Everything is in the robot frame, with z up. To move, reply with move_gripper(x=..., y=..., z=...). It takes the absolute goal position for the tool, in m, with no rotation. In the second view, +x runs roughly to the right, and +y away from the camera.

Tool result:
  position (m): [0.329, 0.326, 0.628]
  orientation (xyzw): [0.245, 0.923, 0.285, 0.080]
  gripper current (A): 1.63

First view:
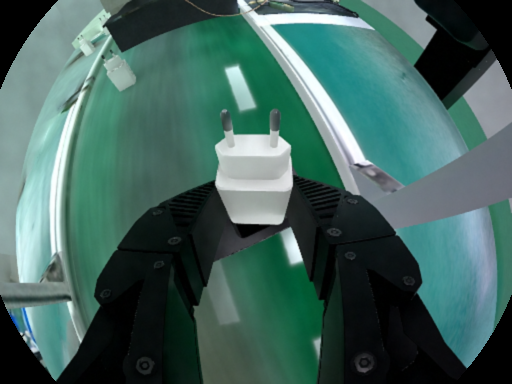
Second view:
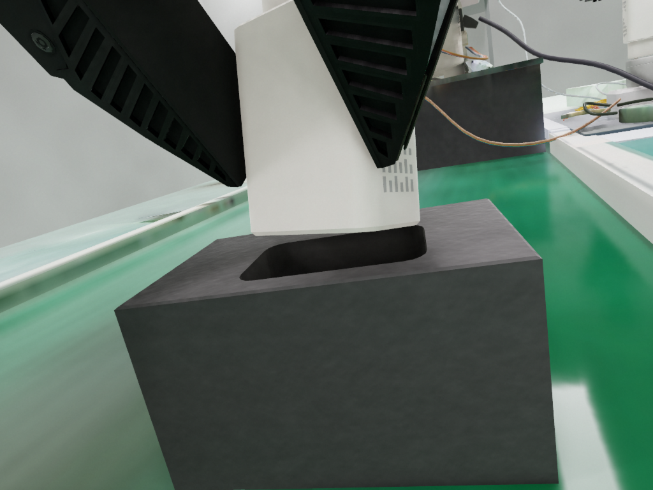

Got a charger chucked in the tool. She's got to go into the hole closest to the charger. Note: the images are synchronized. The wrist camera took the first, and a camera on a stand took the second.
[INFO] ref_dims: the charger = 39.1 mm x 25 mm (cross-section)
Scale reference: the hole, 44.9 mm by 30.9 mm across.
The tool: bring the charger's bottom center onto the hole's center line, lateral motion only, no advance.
move_gripper(x=0.329, y=0.326, z=0.628)
